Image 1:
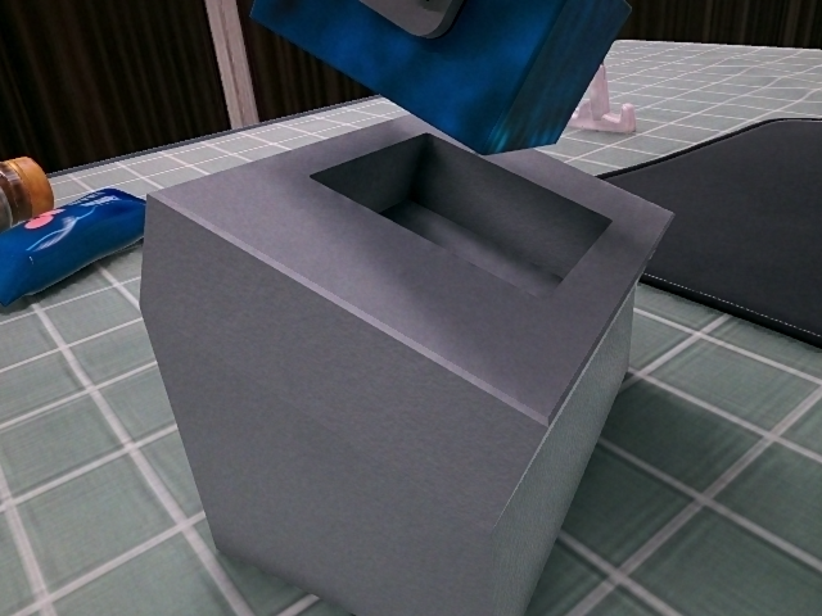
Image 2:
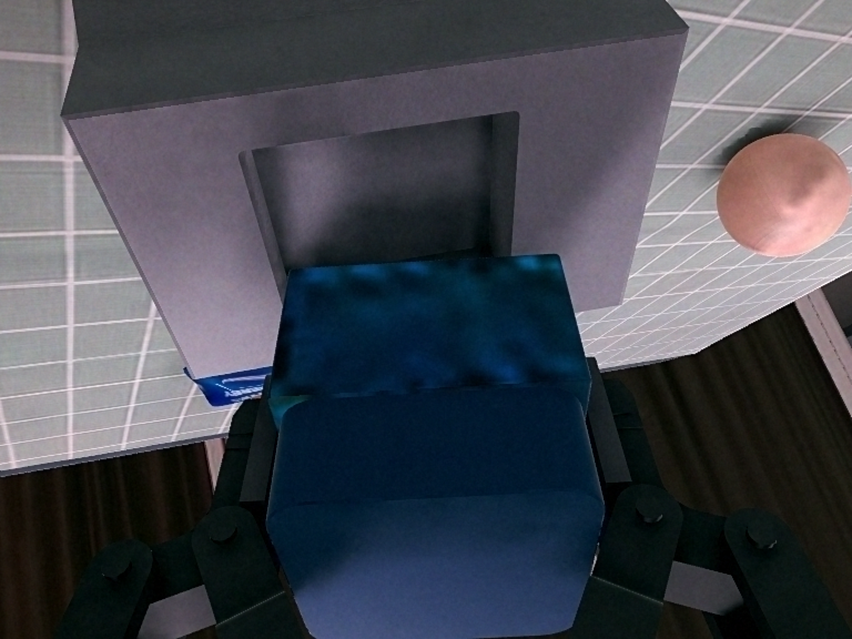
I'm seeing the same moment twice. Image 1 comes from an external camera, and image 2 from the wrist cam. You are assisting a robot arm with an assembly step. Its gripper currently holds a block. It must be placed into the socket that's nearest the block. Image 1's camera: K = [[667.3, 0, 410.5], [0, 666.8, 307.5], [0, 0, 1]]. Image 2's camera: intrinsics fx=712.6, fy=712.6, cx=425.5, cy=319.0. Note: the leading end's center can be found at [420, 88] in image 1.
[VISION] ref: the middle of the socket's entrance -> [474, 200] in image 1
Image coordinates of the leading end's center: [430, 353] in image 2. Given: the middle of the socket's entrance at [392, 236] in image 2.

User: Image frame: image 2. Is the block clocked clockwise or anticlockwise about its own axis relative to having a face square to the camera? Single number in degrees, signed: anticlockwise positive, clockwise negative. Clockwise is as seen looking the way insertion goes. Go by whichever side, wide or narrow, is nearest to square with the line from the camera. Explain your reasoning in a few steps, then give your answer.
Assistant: Across its leading end, its midline runs from [310, 360] to [551, 346]
Square to the camera, that would run from [309, 358] to [550, 348]
So it's rolled about 1° anticlockwise
Answer: 1
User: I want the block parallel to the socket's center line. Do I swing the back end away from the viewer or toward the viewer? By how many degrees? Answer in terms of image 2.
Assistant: away, 6°
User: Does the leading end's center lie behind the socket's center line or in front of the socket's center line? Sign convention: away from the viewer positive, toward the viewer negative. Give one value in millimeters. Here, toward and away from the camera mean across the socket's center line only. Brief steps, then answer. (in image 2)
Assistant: Image 2: leading end at [430, 353], socket at [392, 236]
Image 1: leading end at [420, 88], socket at [474, 200]
Let g be the gap along the axis, d the offset away from image 2's camera, and s the offset to the right in image 2
s ≈ 2.5 mm
In image 2 it looks 31.7 mm out along the axis: 0.68 g + 0.73 d - 0.01 s = 31.7
In image 1 it looks -22.5 mm across the axis (right is positive): -0.98 d - 0.19 s = -22.5
Solving: g = 22.5 mm, d = 22.5 mm
Answer: 22.5
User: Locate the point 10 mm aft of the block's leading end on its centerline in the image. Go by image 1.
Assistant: [437, 49]
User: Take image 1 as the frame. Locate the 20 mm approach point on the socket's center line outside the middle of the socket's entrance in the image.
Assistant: [500, 129]
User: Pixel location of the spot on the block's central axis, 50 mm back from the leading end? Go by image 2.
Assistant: [437, 527]
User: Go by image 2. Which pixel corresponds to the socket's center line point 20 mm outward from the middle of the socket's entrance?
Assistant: [405, 292]
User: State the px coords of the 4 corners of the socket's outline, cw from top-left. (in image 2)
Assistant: [236, 151], [520, 110], [508, 299], [291, 336]
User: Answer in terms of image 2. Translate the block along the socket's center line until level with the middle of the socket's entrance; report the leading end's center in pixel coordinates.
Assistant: [415, 292]
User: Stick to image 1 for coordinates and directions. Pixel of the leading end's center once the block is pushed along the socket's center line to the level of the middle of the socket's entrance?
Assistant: [396, 169]
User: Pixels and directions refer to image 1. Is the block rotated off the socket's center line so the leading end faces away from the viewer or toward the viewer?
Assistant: toward
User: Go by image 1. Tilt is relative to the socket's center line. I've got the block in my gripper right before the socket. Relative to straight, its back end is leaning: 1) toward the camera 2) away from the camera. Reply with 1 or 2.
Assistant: 2
